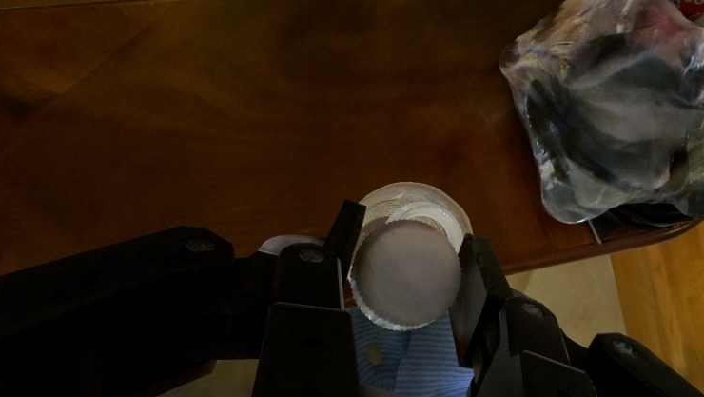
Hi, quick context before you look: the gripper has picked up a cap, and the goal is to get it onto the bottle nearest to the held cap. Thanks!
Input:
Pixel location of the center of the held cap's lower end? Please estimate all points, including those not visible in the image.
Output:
(401, 279)
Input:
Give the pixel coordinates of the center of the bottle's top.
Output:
(429, 240)
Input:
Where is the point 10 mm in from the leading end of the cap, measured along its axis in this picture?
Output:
(406, 273)
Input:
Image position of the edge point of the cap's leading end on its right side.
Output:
(450, 279)
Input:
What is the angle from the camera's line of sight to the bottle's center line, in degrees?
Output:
11 degrees
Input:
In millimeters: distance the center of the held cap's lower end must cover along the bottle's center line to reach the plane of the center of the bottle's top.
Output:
Can't tell exactly when looking along the axis: roughly 8 to 24 mm. A look from the side would settle it.
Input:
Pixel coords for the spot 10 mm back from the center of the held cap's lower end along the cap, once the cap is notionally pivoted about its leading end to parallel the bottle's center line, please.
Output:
(405, 280)
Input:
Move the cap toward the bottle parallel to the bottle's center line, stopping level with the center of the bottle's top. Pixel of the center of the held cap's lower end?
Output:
(395, 278)
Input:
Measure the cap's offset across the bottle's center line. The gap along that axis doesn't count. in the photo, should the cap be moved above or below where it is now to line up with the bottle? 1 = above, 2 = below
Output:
1
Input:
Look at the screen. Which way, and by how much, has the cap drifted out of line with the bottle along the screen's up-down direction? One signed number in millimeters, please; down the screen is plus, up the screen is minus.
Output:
+13 mm
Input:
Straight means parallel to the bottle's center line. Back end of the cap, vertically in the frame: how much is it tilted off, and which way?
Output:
11°, up
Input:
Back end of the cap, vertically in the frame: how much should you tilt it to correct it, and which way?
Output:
11°, down
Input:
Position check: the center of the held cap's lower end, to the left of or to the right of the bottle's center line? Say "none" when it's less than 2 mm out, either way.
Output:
Left
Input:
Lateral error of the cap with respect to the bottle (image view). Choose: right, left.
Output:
Left
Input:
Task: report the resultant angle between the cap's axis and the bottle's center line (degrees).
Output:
11 degrees
